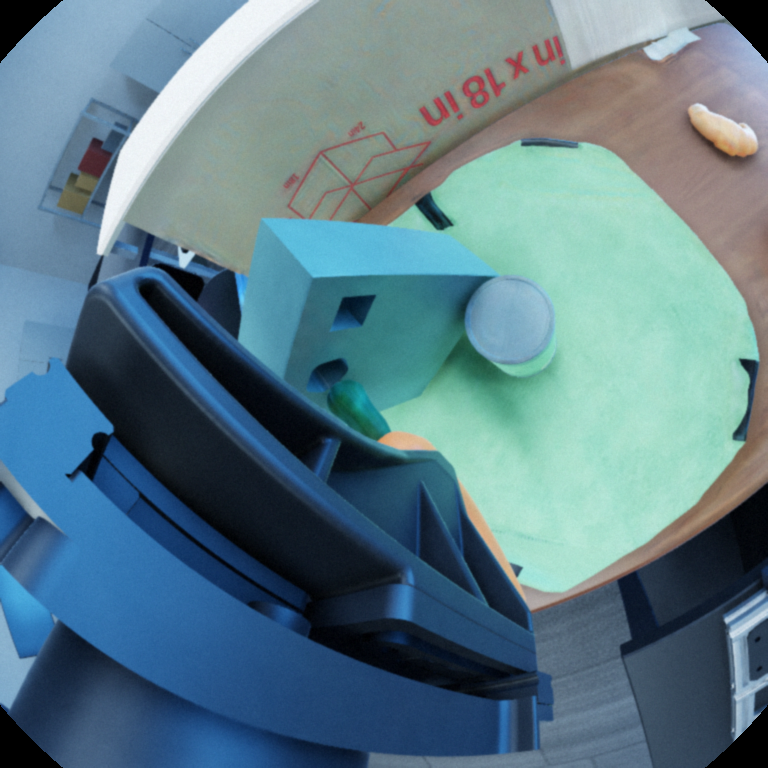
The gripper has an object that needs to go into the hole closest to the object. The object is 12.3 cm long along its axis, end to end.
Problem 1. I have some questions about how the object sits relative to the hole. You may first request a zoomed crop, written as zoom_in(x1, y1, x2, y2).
zoom_in(280, 320, 420, 460)
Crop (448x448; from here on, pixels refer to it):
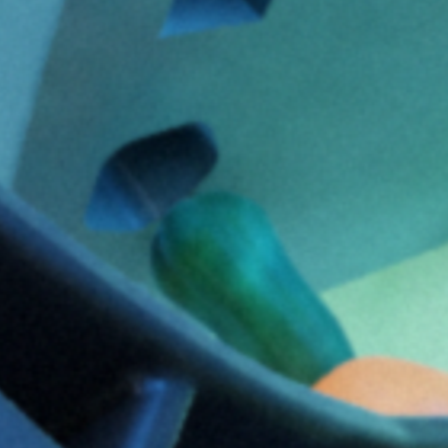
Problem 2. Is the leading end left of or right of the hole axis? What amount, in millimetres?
right, 0.4 mm
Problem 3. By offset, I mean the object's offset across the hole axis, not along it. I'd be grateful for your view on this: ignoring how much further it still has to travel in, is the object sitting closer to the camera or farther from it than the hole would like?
farther
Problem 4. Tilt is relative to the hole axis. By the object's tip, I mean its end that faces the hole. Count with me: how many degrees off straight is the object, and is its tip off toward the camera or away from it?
6 degrees, toward the camera.
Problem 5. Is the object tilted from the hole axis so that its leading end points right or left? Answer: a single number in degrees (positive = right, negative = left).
-3
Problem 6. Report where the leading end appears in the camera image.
(181, 213)
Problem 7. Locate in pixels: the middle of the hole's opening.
(151, 178)
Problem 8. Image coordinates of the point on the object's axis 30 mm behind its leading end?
(321, 385)
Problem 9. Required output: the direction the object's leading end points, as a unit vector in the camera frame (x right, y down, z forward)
[-0.63, -0.72, 0.29]
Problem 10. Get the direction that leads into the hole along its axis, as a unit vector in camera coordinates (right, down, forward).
[-0.58, -0.71, 0.39]
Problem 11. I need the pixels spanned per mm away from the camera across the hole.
3.8
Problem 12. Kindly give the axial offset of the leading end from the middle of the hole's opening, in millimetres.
3.2 mm
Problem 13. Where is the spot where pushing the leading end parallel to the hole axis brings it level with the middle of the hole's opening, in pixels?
(168, 196)
